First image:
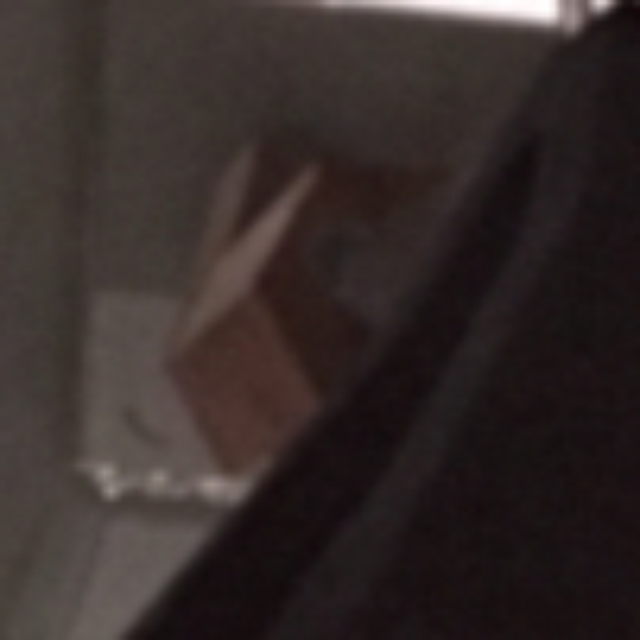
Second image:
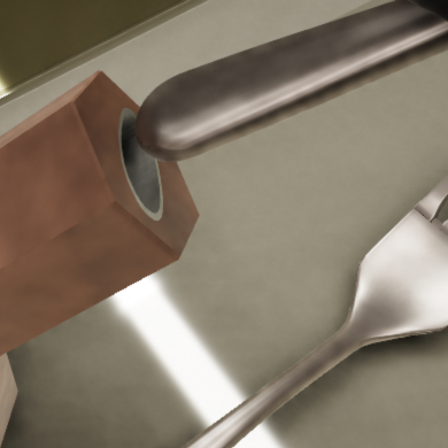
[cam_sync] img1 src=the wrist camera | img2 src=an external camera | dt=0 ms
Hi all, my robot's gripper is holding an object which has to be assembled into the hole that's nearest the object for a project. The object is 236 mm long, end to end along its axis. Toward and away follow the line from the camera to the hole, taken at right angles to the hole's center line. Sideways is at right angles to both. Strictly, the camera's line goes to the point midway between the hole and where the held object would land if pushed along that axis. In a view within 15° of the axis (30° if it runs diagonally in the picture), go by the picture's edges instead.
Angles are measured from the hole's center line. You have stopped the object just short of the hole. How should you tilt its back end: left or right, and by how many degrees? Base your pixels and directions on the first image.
Left, 7°
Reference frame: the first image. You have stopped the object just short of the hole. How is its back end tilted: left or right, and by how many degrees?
Right, 7°
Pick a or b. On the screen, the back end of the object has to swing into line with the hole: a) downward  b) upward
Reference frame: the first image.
a
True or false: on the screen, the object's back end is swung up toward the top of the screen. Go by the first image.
True
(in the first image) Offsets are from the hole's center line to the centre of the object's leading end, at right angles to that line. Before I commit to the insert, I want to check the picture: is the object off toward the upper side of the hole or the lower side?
It's off toward the lower side in the picture.
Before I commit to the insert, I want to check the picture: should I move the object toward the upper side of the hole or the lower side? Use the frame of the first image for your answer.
Move it toward the upper side in the picture.
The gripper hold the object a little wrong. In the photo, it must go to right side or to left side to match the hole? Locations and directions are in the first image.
Right side
